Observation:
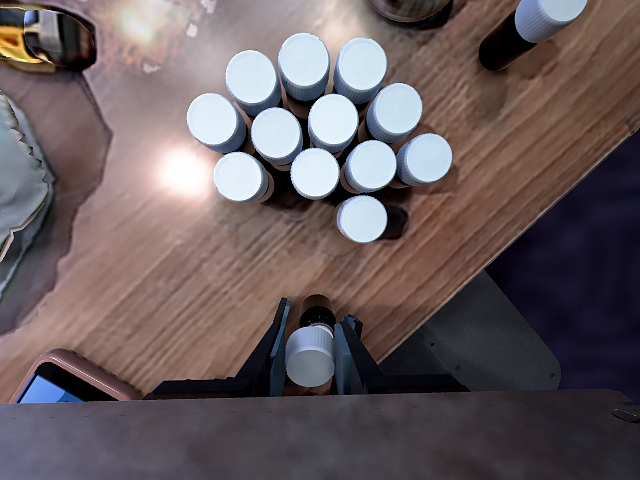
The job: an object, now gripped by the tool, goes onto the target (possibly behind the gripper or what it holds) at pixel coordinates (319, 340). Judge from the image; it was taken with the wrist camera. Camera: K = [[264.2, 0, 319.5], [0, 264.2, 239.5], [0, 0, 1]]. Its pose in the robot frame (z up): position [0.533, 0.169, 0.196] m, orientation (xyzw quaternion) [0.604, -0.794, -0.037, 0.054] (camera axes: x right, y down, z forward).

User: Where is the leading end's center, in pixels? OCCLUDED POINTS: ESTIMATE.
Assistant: [310, 346]
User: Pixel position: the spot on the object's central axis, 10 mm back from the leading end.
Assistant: [310, 359]
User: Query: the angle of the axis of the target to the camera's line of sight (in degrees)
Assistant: 28.1
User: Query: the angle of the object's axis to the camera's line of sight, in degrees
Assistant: 41.8
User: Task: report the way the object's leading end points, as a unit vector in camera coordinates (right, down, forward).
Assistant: [-0.03, -0.34, 0.94]
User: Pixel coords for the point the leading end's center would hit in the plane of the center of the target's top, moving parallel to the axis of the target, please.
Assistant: [310, 340]
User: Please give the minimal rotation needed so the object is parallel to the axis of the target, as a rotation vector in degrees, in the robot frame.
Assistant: [4, 12, 0]
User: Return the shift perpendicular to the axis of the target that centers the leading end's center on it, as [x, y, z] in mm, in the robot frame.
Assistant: [-1.3, -4.8, 0.0]
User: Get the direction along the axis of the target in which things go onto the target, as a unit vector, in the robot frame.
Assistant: [0.00, 0.00, -1.00]
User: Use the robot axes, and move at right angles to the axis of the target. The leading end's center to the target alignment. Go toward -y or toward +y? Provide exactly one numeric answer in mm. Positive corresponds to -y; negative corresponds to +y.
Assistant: 5
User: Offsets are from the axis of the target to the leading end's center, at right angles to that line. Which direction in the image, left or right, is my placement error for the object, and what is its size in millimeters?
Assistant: Left, 5 mm
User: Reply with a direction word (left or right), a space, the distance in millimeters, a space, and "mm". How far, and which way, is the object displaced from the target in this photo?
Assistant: left 5 mm
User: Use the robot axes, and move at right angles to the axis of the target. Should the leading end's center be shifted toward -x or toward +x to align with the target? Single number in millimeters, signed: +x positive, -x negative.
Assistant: -1
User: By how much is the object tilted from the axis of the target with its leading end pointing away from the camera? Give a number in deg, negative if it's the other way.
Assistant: -12.7
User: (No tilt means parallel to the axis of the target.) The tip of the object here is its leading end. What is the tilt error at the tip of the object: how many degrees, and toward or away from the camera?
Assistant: 12.7° toward the camera
